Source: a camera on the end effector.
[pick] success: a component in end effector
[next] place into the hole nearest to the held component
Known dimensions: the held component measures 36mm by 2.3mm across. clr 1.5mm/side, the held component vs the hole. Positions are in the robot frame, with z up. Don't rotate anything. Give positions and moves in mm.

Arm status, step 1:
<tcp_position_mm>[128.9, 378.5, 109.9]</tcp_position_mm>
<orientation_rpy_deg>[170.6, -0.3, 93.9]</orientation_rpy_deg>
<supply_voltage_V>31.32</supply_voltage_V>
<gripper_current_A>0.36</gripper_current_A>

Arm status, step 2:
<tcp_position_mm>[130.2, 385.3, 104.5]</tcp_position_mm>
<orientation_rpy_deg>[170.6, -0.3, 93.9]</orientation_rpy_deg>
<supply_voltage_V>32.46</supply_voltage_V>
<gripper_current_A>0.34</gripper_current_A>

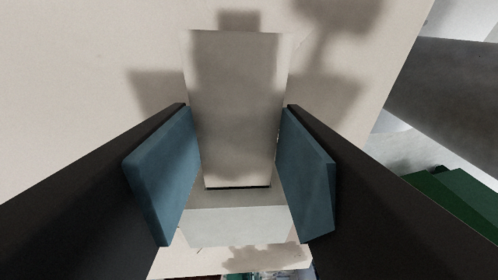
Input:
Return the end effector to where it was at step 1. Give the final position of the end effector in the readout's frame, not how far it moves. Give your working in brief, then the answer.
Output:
Now at [130.2, 385.3, 104.5]
Move by [-1.3, -6.8, 5.4]
x: 130.2 - 1.3 = 128.9
y: 385.3 - 6.8 = 378.5
z: 104.5 + 5.4 = 109.9
So: [128.9, 378.5, 109.9]
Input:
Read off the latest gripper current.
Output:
0.34 A
